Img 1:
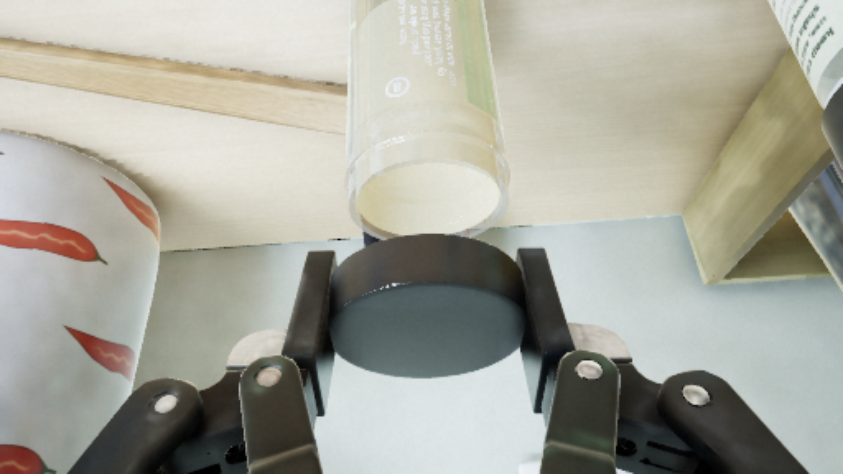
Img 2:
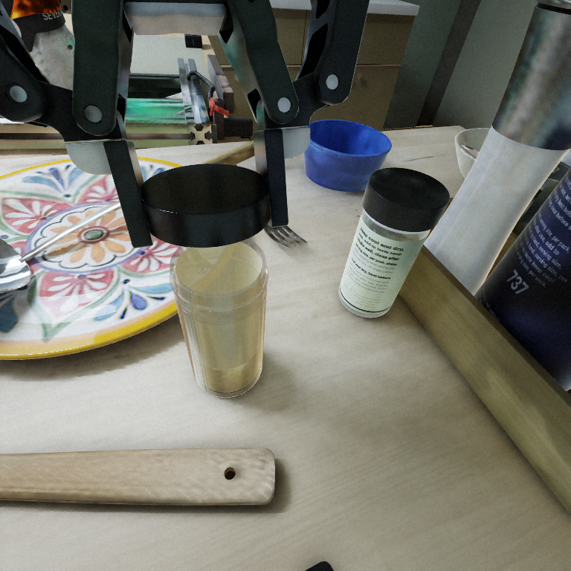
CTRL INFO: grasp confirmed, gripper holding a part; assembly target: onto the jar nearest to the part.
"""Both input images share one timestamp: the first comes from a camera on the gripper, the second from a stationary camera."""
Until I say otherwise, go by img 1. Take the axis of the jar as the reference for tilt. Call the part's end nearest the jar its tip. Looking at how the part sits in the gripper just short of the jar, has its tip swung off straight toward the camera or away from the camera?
Its tip has swung 8° away from the camera.
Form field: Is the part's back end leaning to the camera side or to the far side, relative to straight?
The back end leans 8° to the camera side.
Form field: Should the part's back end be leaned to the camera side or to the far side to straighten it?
The back end should be leaned 8° to the far side.
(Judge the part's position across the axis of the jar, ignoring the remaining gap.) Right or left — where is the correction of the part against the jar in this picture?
Right
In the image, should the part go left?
No
